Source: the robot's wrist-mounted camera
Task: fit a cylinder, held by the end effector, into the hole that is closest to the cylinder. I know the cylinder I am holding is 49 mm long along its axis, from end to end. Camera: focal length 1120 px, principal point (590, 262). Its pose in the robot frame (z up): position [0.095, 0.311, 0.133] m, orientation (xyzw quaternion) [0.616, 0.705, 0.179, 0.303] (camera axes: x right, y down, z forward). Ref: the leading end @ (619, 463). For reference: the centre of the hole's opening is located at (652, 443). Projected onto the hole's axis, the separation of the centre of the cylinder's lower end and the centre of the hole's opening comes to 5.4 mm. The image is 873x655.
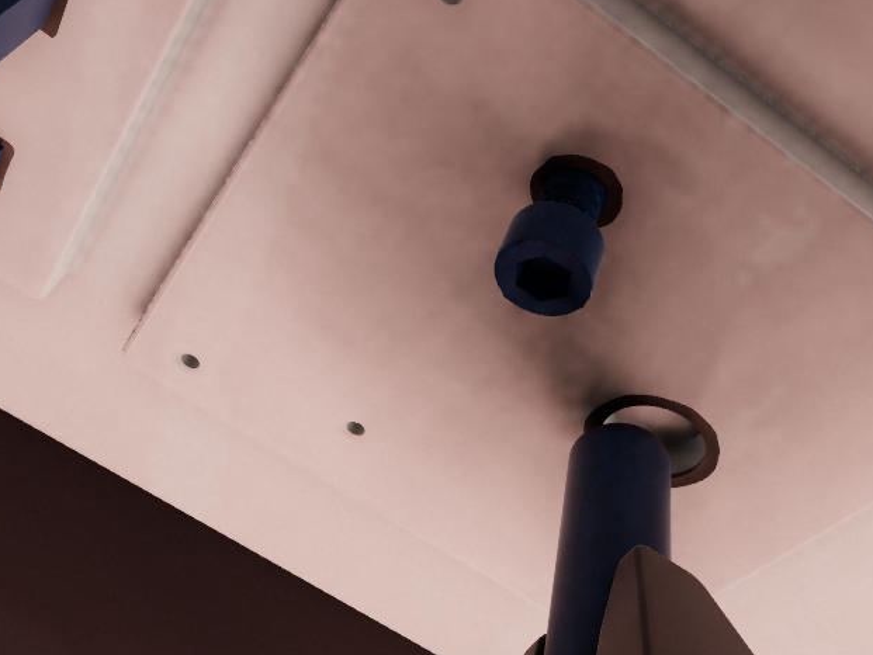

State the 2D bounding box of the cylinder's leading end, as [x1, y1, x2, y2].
[568, 420, 670, 503]
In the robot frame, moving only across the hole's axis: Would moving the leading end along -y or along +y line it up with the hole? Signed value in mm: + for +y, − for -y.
+4
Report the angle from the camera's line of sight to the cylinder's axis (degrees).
36.9 degrees
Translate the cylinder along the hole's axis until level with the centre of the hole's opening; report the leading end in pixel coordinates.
(625, 437)
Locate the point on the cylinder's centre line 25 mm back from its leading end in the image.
(613, 573)
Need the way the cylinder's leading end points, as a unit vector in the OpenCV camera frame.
[0.06, -0.45, 0.89]
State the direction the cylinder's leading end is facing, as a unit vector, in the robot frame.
[0.23, -0.13, -0.96]
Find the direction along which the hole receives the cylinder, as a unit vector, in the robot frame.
[0.00, 0.00, -1.00]
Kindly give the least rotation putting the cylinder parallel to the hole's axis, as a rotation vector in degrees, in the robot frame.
[8, 13, 0]
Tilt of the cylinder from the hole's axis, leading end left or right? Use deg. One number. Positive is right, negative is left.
-6.6
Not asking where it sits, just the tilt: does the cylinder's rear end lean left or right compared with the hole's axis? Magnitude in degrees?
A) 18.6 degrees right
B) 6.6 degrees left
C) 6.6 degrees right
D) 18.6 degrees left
C
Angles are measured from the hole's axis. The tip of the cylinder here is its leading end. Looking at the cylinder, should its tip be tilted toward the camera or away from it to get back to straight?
toward
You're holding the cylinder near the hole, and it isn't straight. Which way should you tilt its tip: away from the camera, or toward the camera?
toward
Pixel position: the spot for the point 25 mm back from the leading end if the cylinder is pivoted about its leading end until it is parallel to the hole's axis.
(586, 598)
